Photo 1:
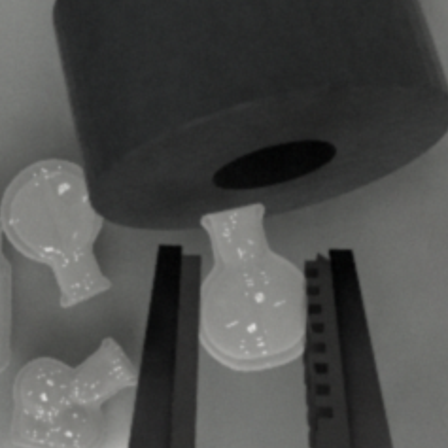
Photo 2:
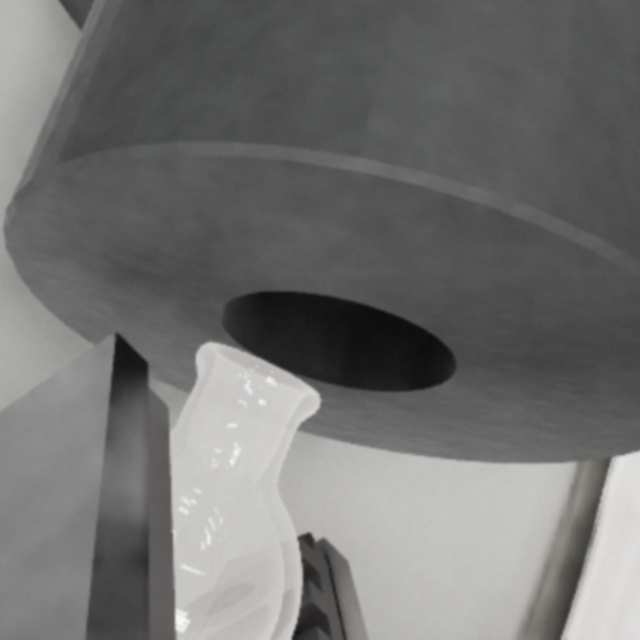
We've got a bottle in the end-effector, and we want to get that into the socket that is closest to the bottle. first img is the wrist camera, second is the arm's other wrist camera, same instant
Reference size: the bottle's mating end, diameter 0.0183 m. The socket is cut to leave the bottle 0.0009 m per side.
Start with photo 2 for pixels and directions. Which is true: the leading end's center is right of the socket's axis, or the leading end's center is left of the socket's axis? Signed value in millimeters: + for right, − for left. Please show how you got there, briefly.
Leading end at (262, 367), socket at (335, 345)
Gap along the axis ≈ 5.6 mm
Pushed straight in, it lands at (279, 300)
Its miss has a component of 64.1 px left
Scale that way ≈ 12.39 px/mm
Offset = 64.1 / 12.39 = 5.2 mm
Final answer: -5.2
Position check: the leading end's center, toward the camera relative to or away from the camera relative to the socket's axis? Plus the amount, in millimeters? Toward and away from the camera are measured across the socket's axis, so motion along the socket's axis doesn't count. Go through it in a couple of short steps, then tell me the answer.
Photo 2: leading end at (262, 367), socket at (335, 345)
Photo 1: leading end at (231, 209), socket at (274, 166)
Let g be the gap along the axis, d the offset away from photo 2's camera, and s the offset to the right in photo 2
s ≈ -5.2 mm
In photo 2 it looks 2.8 mm out along the axis: 0.94 g + 0.35 d + 0.01 s = 2.8
In photo 1 it looks -8.2 mm across the axis (right is positive): 0.59 d + 0.81 s = -8.2
Solving: g = 5.6 mm, d = -6.8 mm
Final answer: toward, 6.8 mm
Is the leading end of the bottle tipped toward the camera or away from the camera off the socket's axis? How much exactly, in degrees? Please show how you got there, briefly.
If it were straight, the bottle would be seen about 72° from end-on
It's seen about 83° from end-on
Its rear end leans 83 - 72 = 11° away from the camera, so its leading end points toward the camera
Final answer: toward, 11°
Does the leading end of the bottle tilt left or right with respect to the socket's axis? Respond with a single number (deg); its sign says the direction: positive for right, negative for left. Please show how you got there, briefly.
Leading end at (262, 367)
10 mm back along its center line: (207, 493)
If it were straight, that would be at (229, 499)
The difference has a component of 24.1 px left
At about 13.94 px/mm, that's 24.1 / 13.94 = 1.7 mm
Its rear end leans asin(1.7 / 10) = 10° that way, so its leading end points right
Final answer: 10
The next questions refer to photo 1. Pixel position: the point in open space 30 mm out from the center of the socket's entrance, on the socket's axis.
(325, 354)
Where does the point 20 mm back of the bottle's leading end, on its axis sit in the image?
(261, 339)
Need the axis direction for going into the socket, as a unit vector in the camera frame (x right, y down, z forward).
[-0.23, -0.90, 0.37]
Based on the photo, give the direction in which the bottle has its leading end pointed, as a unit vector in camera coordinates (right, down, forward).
[-0.23, -0.97, 0.12]
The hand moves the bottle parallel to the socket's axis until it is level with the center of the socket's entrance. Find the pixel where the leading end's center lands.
(222, 175)
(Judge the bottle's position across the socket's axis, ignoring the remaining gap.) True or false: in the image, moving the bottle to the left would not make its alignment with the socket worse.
False
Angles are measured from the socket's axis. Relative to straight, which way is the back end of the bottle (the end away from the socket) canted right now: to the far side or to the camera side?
Far side
